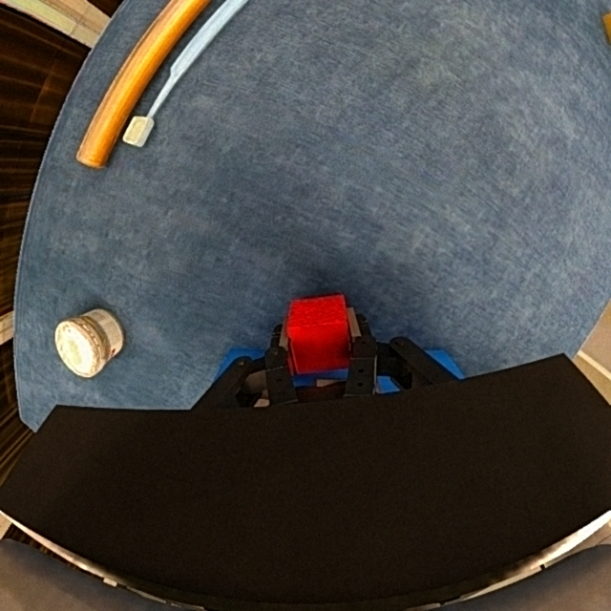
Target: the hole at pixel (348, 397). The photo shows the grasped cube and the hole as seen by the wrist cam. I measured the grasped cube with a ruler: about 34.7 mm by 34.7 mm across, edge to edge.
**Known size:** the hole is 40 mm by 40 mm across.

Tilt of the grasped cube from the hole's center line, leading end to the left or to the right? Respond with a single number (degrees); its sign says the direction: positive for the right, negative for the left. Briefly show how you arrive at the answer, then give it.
Leading end at [324, 355]
30 mm back along its center line: [318, 316]
If it were straight, that would be at [325, 313]
The difference has a component of 6.9 px to the left
At about 1.59 px/mm, that's 6.9 / 1.59 = 4.3 mm
Its tail end leans asin(4.3 / 30) = 8° that way, so its leading end points to the right
Answer: 8

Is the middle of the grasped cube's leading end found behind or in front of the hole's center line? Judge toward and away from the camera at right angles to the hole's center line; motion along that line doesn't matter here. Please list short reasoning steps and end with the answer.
Leading end at [324, 355], hole at [348, 397]
Gap along the axis ≈ 16.7 mm
Pushed straight in, it lands at [323, 375]
Its miss has a component of 19.7 px away from the viewer
Scale that way ≈ 0.85 px/mm
Offset = 19.7 / 0.85 = 23.2 mm
Answer: Behind

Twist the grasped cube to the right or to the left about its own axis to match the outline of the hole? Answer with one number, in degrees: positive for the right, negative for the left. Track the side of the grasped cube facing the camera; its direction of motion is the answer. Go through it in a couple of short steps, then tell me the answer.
Across its leading end, its midline runs from [298, 357] to [349, 352]
Matched to the hole, that would run from [298, 358] to [349, 351]
So it's rolled about 1° to the left
Answer: 1

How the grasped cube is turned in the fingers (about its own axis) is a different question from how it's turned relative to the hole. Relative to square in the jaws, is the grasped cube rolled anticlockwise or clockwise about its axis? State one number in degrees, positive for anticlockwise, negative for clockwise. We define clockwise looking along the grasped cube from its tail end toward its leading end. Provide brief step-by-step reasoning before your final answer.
Across its leading end, its midline runs from [298, 357] to [349, 352]
Square in the fingers, that would run from [298, 358] to [349, 351]
So it's rolled about 2° clockwise
Answer: -2

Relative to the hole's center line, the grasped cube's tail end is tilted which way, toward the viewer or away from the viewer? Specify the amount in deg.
9 degrees toward

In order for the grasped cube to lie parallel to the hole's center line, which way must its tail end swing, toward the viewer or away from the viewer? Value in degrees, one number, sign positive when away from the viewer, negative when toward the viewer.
9
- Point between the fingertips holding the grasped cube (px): [320, 328]
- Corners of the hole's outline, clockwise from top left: [317, 379], [374, 379], [385, 416], [317, 417]
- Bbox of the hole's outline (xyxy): [317, 379, 385, 417]
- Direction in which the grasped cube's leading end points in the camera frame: [0.16, 0.88, 0.45]
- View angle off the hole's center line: 53 degrees
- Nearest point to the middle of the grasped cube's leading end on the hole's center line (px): [351, 375]
